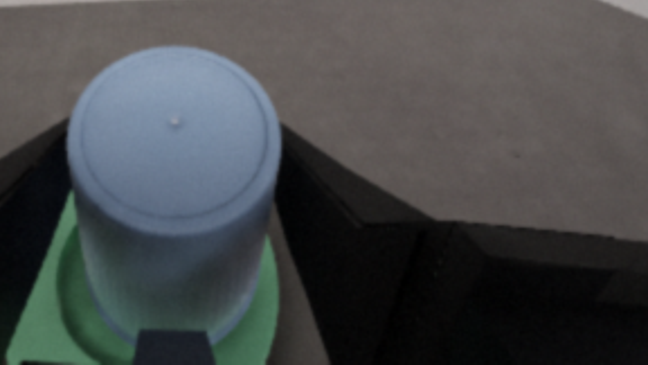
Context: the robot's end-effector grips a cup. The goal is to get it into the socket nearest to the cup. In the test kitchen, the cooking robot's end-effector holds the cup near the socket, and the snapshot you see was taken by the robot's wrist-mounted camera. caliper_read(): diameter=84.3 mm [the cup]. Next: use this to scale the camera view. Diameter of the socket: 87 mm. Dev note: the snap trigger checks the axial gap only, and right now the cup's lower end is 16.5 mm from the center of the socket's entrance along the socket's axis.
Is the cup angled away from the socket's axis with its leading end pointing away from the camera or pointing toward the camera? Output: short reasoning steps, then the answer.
Leading end at (172, 240)
50 mm back along its center line: (173, 200)
If it were straight, that would be at (173, 174)
The difference has a component of 24.2 px toward the camera
At about 2.23 px/mm, that's 24.2 / 2.23 = 10.9 mm
Its tail end leans asin(10.9 / 50) = 13° that way, so its leading end points away from the camera
Answer: away
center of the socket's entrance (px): (144, 258)
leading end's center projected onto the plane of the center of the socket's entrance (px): (172, 257)
